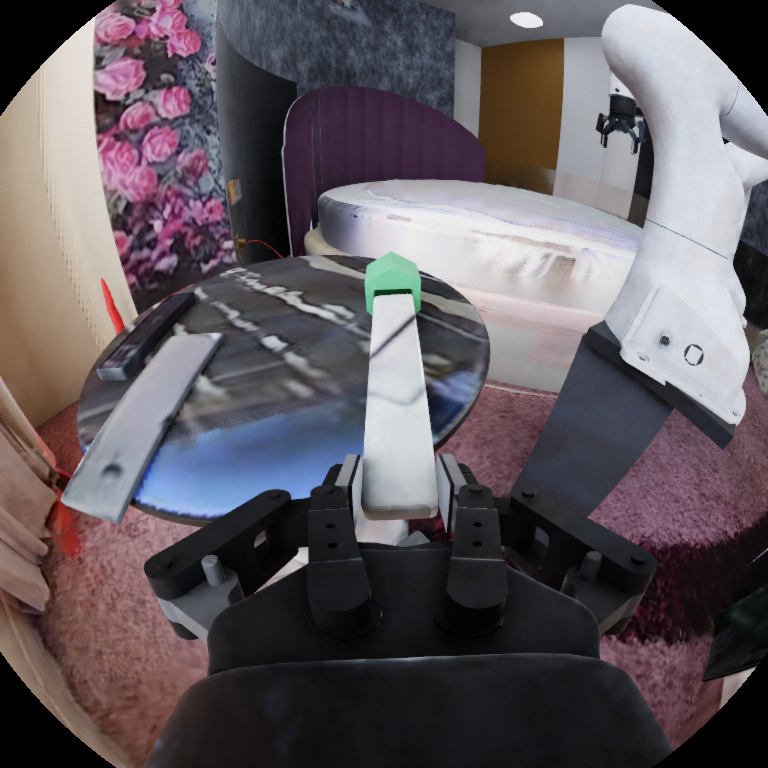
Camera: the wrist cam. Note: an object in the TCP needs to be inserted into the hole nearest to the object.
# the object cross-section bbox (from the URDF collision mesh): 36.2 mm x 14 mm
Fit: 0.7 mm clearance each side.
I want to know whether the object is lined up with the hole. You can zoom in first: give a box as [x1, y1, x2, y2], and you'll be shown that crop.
[320, 250, 450, 380]
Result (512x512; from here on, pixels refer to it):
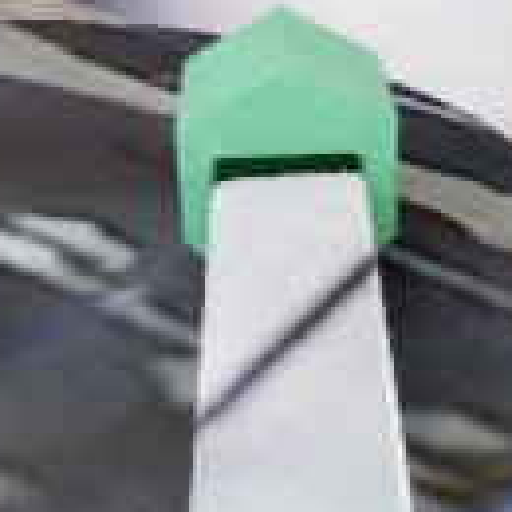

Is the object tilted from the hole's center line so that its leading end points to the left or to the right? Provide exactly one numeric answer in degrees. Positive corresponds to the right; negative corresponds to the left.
1

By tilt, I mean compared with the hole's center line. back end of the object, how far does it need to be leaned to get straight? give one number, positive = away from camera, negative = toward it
-2°

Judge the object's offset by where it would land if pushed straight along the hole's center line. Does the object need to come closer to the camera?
Yes.

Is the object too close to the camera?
No.

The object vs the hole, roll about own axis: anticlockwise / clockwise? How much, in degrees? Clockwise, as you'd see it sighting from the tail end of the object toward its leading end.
Anticlockwise, 2°

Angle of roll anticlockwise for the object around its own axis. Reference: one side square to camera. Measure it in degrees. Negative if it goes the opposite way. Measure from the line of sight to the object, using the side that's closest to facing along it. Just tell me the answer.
2
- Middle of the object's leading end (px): [289, 198]
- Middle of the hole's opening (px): [288, 183]
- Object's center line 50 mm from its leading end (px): [293, 305]
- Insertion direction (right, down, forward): [0.00, -0.64, 0.77]
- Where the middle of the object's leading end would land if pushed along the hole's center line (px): [289, 193]
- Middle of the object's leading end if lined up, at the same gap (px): [289, 188]
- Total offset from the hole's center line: 3 mm
